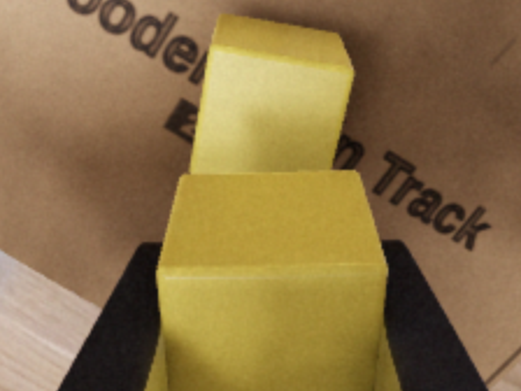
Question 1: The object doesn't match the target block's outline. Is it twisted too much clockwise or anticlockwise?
anticlockwise
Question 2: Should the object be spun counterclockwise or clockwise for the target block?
Clockwise
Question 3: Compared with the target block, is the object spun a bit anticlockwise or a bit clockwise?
anticlockwise
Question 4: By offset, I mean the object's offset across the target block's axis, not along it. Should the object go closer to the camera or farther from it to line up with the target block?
Closer
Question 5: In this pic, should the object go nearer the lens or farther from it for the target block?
Nearer
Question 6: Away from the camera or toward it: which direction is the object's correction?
Toward the camera.
